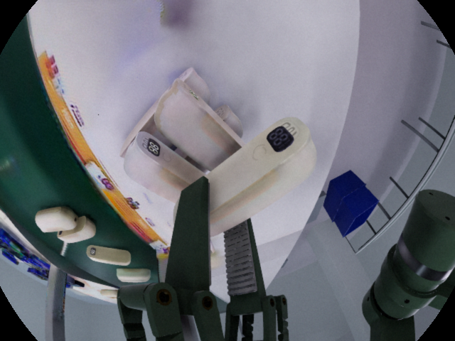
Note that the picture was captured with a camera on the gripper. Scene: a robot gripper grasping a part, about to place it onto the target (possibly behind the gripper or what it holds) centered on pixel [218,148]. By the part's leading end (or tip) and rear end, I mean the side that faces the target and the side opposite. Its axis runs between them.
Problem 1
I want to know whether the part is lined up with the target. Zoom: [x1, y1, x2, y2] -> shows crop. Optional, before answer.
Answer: [150, 60, 350, 260]
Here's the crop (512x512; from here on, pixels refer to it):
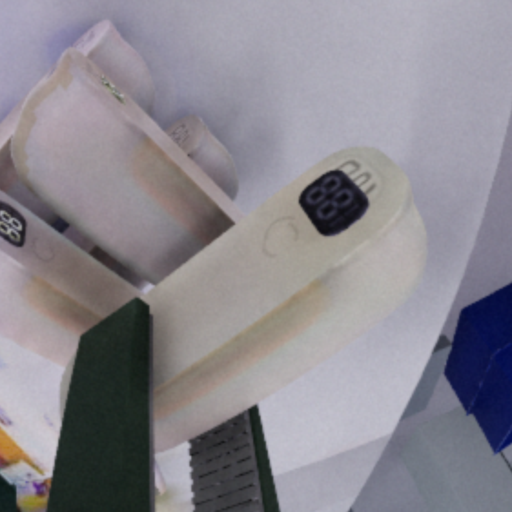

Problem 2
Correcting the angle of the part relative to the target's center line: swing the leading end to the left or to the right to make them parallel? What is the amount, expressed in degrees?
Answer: left, 3 deg

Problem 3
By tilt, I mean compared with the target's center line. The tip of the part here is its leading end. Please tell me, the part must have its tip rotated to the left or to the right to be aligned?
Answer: To the left.

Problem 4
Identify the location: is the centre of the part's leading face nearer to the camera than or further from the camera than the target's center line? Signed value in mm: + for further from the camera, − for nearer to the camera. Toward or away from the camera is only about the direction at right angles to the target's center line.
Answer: 12.2
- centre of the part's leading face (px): [221, 282]
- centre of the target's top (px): [175, 227]
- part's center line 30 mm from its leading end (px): [249, 361]
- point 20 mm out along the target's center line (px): [190, 268]
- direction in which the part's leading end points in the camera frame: [-0.19, -0.65, 0.74]
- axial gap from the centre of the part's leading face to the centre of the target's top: 17.0 mm
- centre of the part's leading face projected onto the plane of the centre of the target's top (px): [206, 248]
